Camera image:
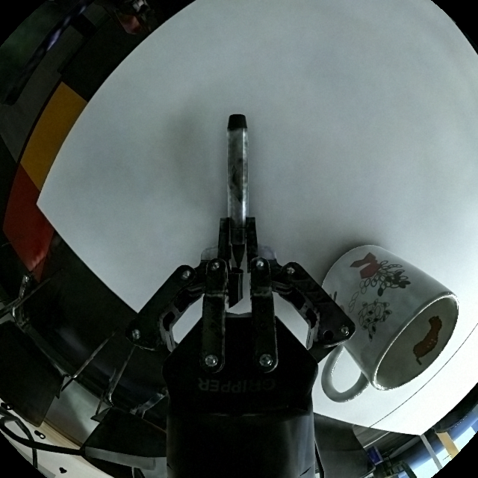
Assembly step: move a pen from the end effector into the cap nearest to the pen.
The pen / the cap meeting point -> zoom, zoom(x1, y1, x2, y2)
zoom(160, 200, 260, 300)
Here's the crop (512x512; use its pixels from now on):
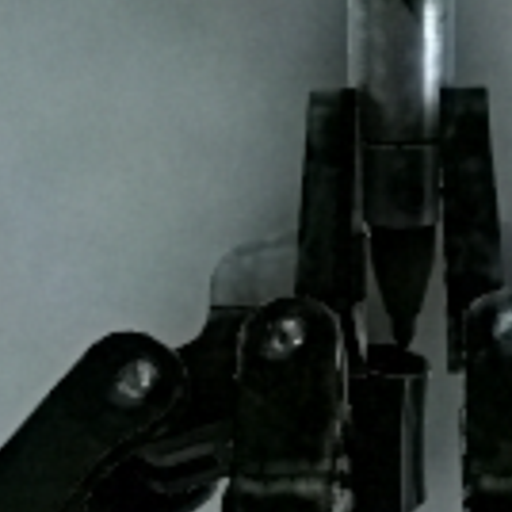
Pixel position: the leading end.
(403, 348)
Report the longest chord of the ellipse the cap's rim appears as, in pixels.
81 px
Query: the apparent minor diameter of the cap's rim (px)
29 px
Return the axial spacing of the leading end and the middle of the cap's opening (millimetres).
4 mm
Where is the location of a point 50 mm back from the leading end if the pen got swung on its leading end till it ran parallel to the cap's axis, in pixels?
(464, 45)
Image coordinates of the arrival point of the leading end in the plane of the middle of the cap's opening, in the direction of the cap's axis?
(399, 369)
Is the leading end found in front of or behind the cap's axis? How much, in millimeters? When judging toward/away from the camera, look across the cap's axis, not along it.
in front, 4 mm
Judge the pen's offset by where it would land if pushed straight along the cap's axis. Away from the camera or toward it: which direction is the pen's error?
Toward the camera.
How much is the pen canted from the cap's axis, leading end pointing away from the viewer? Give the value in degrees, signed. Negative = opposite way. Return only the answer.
7
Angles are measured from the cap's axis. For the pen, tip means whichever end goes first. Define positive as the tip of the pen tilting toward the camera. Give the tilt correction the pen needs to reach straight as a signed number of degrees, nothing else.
7
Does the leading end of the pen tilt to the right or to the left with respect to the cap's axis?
right
